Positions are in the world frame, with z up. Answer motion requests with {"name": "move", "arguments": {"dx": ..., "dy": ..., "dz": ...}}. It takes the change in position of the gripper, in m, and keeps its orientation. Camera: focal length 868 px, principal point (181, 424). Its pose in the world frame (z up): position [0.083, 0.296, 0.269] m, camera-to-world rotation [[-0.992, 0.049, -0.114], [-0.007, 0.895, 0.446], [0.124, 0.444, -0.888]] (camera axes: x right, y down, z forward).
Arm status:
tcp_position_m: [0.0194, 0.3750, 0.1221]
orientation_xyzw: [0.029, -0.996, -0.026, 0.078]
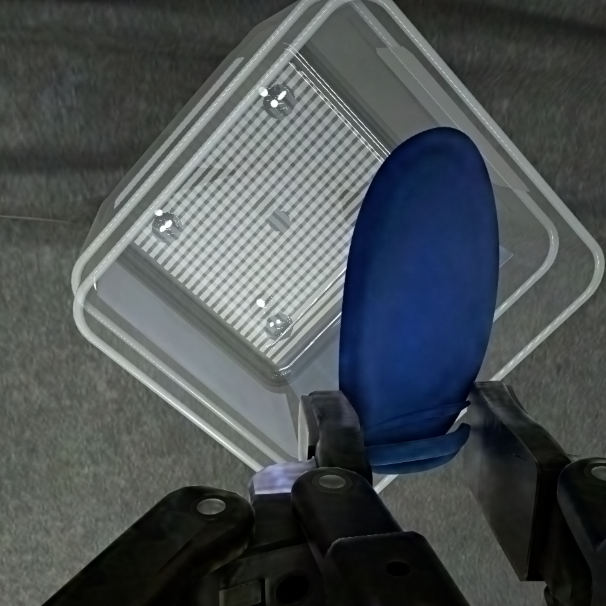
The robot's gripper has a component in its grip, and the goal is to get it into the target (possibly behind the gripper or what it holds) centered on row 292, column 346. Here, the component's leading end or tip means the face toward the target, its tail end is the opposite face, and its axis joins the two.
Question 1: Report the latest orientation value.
[0.029, -0.996, -0.026, 0.078]

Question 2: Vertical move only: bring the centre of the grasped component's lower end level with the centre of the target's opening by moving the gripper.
{"name": "move", "arguments": {"dx": 0.0000, "dy": 0.0000, "dz": -0.0484}}
